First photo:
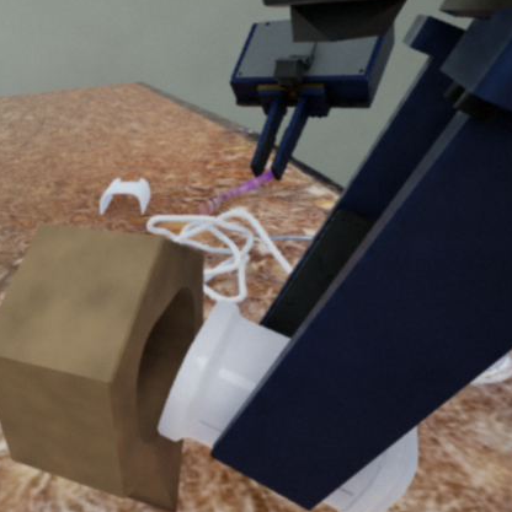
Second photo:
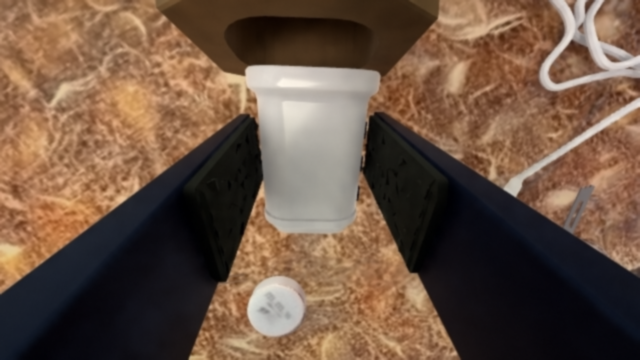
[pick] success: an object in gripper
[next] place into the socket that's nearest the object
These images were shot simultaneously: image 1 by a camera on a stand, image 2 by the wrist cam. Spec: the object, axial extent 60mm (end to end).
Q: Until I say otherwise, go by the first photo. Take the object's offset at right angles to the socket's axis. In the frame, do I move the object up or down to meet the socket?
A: down
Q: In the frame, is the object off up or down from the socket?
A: up
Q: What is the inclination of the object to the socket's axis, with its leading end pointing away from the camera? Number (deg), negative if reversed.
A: -10
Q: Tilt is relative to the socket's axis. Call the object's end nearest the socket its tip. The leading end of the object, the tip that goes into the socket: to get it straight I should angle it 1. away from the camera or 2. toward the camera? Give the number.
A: 1
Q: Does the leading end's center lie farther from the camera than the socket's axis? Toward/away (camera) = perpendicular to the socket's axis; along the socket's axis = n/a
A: yes
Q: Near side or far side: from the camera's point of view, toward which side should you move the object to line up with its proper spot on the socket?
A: Near side
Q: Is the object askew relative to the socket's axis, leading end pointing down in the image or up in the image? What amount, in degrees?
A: up, 13°
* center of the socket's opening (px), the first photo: [169, 362]
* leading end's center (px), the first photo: [189, 363]
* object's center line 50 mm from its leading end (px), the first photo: [359, 441]
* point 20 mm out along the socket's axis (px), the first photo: [238, 376]
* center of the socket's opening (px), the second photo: [303, 53]
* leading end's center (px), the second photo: [313, 71]
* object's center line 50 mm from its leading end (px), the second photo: [310, 200]
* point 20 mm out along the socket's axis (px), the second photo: [303, 114]
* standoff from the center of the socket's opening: 5 mm
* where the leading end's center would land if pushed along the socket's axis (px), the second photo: [313, 55]
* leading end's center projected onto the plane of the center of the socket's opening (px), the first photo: [173, 360]
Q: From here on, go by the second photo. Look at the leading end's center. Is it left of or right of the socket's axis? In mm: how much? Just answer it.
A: right, 3 mm
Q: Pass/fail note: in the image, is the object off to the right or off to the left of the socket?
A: Off to the right
